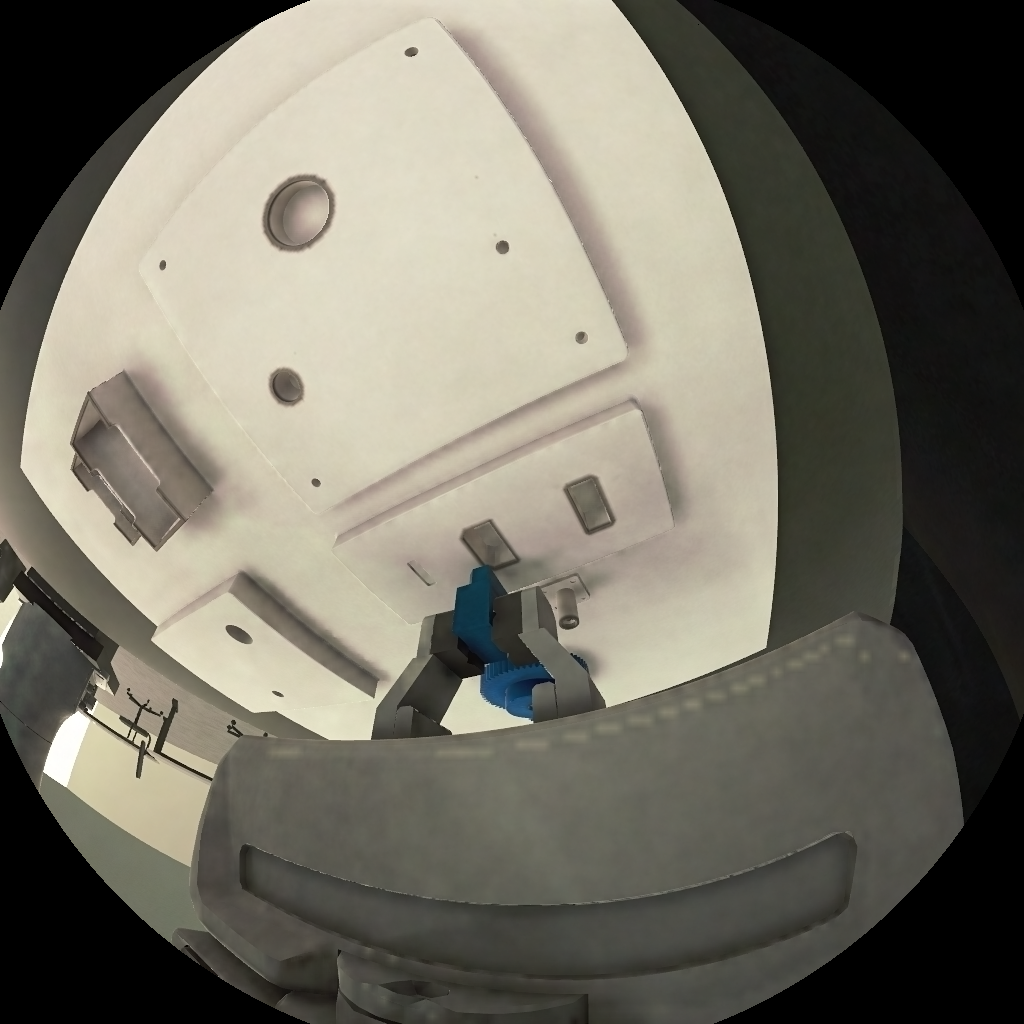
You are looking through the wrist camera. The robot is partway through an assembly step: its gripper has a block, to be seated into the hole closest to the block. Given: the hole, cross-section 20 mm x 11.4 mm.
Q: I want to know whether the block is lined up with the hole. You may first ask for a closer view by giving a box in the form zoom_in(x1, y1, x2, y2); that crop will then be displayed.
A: zoom_in(400, 480, 590, 670)
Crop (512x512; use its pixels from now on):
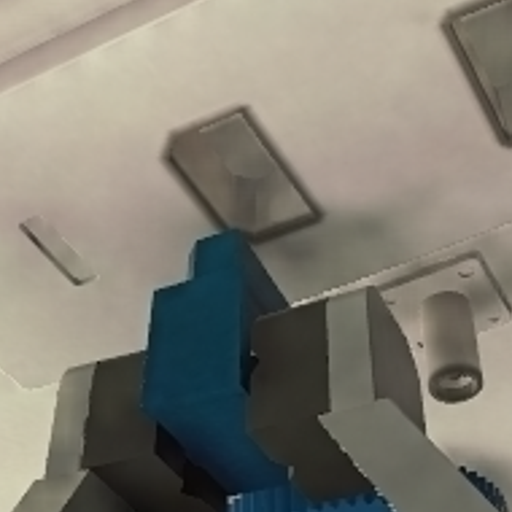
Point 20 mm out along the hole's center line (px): (236, 303)
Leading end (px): (238, 277)
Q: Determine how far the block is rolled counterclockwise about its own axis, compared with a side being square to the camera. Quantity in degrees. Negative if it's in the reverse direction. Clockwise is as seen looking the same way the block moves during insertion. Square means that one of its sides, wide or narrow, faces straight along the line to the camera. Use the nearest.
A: 28
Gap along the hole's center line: 0.65 cm
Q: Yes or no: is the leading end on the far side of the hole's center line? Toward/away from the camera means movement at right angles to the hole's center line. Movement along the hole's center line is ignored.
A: Yes
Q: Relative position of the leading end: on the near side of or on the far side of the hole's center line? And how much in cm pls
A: 1.07 cm to the far side
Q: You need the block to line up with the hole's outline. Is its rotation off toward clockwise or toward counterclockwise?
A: It's off toward clockwise.
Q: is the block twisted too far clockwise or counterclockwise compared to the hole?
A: clockwise
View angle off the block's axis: 48°
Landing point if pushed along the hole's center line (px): (239, 241)
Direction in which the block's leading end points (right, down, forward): [-0.01, -0.61, 0.80]
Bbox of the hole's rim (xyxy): [170, 116, 311, 236]
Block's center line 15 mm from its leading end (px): (234, 369)
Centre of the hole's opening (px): (238, 183)
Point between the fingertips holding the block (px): (239, 348)
